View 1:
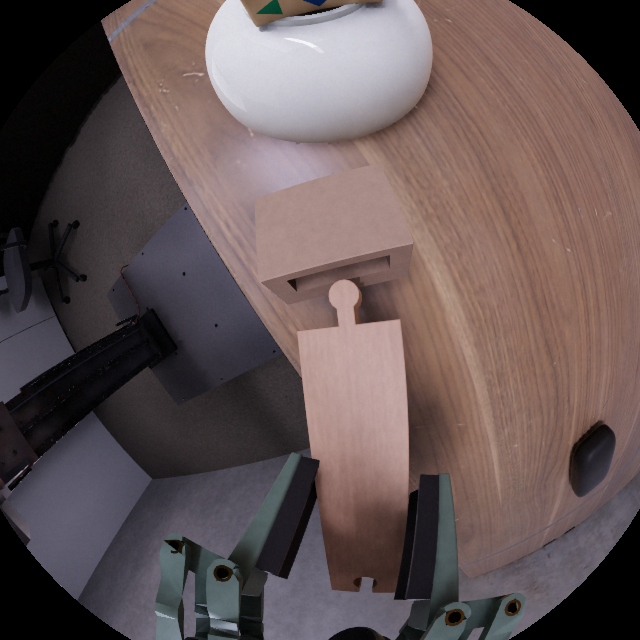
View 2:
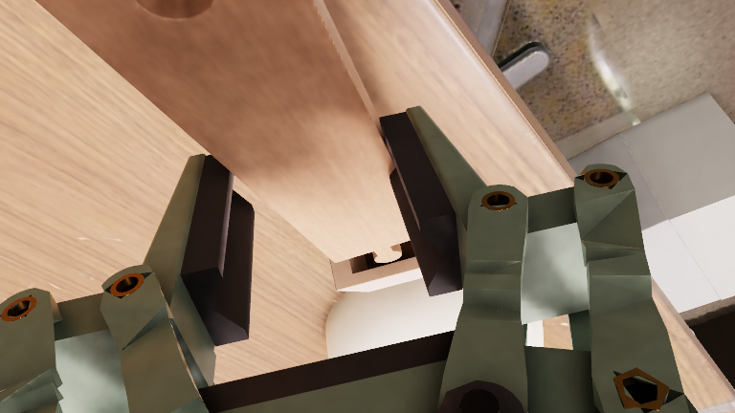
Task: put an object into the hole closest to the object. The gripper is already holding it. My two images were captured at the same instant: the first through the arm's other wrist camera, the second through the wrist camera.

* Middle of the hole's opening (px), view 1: (340, 274)
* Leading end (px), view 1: (344, 282)
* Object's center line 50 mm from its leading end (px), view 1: (357, 409)
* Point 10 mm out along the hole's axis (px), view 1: (345, 297)
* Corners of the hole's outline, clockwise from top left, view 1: (286, 280), (390, 255), (389, 269), (297, 292)
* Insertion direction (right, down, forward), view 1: [-0.16, -0.95, 0.28]
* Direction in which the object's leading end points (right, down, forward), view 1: [-0.10, -0.99, 0.07]
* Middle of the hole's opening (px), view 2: (393, 247)
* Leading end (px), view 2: (388, 249)
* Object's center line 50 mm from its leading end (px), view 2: (354, 205)
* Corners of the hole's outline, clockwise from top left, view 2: (346, 245), (435, 219), (443, 249), (352, 274)
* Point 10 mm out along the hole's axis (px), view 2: (386, 244)
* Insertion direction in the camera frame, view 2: [0.32, 0.16, 0.93]
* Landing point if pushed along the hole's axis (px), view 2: (391, 250)
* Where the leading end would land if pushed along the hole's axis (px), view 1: (342, 272)
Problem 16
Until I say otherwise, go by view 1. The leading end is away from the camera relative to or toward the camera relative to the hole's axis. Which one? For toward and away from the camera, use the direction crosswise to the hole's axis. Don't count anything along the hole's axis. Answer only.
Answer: Toward
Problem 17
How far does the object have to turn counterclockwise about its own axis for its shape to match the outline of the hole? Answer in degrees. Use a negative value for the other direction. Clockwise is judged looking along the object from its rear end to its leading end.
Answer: -3
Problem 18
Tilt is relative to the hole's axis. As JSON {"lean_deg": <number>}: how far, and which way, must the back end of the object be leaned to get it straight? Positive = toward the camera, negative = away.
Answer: {"lean_deg": 12}
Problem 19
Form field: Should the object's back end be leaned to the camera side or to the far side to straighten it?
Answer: The back end should be leaned 12° to the camera side.
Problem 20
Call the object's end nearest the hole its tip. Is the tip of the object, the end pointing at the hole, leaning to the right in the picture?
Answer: Yes
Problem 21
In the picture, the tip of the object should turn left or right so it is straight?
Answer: left
